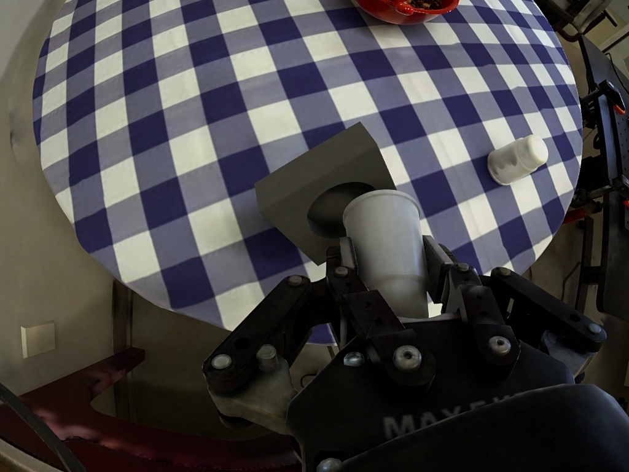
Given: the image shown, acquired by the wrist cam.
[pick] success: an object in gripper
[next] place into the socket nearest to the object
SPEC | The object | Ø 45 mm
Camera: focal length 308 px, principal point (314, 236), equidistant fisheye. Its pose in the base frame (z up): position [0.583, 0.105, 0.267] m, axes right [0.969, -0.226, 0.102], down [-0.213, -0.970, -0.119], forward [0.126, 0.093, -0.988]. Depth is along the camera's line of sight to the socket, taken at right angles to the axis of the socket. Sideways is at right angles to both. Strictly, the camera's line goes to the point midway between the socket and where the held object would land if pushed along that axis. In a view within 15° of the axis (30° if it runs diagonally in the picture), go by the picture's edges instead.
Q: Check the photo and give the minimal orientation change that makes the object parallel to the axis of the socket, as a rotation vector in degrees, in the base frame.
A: [-5, 8, 13]

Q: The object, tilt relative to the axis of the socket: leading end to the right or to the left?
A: right

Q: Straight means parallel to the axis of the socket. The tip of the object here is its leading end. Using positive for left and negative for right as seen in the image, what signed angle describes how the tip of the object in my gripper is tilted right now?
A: -16°

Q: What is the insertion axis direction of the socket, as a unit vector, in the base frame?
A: [0.00, 0.83, -0.55]

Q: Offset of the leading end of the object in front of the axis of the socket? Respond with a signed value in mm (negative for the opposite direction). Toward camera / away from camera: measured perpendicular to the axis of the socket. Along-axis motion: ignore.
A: 1
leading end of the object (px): (381, 215)
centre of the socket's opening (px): (344, 212)
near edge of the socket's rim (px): (330, 187)
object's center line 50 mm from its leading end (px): (391, 295)
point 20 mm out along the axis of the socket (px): (355, 236)
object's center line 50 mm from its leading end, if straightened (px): (418, 287)
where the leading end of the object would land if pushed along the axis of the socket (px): (371, 197)
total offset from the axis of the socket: 19 mm
